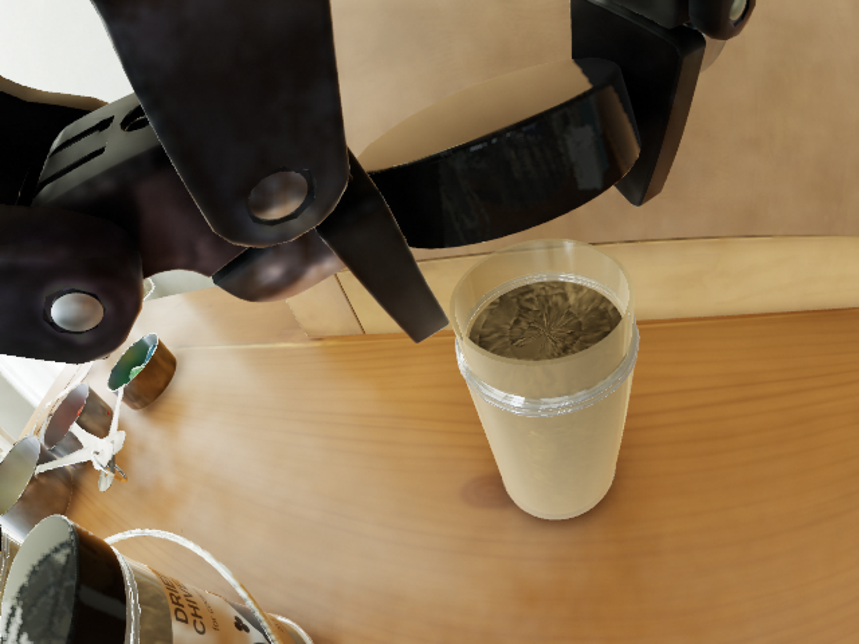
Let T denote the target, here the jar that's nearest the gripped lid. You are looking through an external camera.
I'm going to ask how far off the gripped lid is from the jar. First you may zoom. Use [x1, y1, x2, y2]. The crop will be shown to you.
[310, 0, 800, 490]
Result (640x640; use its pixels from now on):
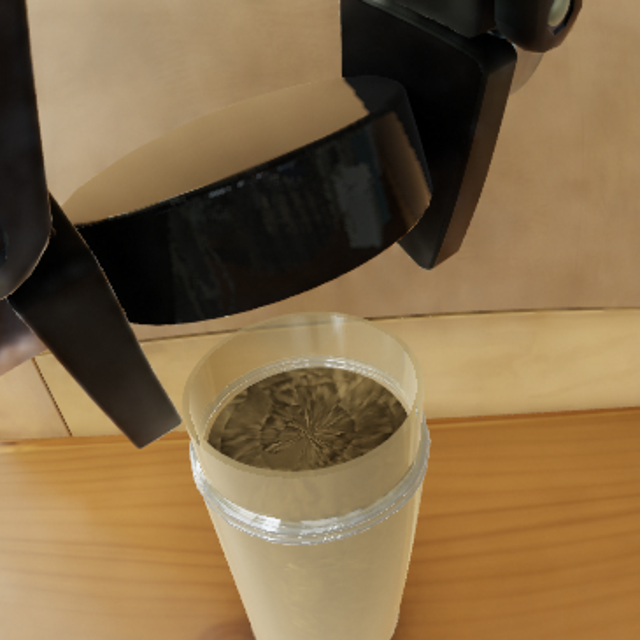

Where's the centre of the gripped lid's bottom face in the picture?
(256, 220)

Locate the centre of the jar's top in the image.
(301, 380)

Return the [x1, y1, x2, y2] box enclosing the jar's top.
[182, 310, 425, 478]

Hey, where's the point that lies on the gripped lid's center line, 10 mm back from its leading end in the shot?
(226, 150)

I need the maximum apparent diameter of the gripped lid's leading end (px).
352 px

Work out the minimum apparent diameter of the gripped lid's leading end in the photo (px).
131 px

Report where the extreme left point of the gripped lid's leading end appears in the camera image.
(102, 279)

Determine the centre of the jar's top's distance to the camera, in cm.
8.5 cm

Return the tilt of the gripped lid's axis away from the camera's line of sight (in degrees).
70 degrees

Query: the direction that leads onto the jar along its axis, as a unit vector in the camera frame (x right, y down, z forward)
[0.29, 0.70, 0.65]

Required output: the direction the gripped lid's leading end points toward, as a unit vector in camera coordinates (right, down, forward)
[0.44, 0.69, 0.57]

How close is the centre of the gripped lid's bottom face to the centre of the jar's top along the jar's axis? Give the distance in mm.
29.3 mm

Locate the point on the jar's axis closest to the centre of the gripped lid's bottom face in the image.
(270, 212)

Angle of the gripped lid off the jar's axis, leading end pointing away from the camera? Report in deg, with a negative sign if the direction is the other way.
-2

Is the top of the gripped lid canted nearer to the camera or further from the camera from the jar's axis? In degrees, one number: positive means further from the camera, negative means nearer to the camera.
2

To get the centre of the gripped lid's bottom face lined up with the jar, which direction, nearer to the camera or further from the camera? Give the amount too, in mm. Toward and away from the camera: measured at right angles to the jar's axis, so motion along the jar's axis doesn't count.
Further, 2.1 mm

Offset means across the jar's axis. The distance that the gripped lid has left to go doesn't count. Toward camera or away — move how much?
2.1 mm away from the camera.

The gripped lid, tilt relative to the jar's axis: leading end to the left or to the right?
Right

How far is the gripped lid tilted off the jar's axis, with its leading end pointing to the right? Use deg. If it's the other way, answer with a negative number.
9
